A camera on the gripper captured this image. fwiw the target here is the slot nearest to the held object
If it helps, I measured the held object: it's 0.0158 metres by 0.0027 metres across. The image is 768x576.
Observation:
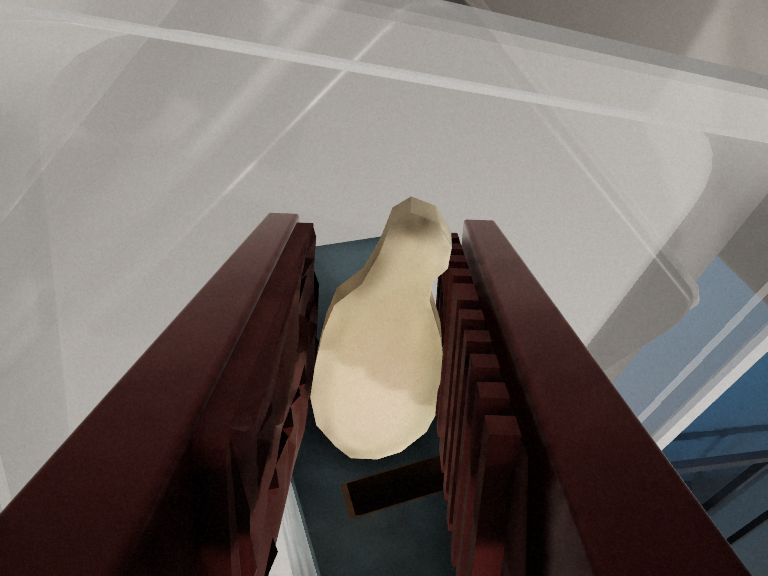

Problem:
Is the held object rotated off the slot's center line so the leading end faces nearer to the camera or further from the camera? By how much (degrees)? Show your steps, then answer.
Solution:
If it were straight, the held object would be seen about 31° from end-on
It's seen about 43° from end-on
Its tail end leans 43 - 31 = 12° further from the camera, so its leading end points nearer to the camera
So: Nearer, 12°
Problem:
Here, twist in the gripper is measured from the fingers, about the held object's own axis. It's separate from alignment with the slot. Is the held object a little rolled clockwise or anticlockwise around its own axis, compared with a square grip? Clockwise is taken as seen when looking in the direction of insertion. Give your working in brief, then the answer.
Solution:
Across its leading end, its midline runs from [338, 449] to [396, 453]
Square in the fingers, that would run from [338, 447] to [396, 455]
So it's rolled about 5° anticlockwise
So: Anticlockwise
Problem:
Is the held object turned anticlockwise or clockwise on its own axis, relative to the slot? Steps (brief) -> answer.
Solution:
Across its leading end, its midline runs from [338, 449] to [396, 453]
Matched to the slot, that would run from [339, 457] to [394, 446]
So it's rolled about 18° clockwise
So: Clockwise
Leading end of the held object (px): [367, 451]
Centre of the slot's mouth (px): [412, 481]
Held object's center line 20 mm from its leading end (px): [392, 326]
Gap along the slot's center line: 6.3 mm
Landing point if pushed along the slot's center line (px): [363, 475]
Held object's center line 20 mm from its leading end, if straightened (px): [385, 353]
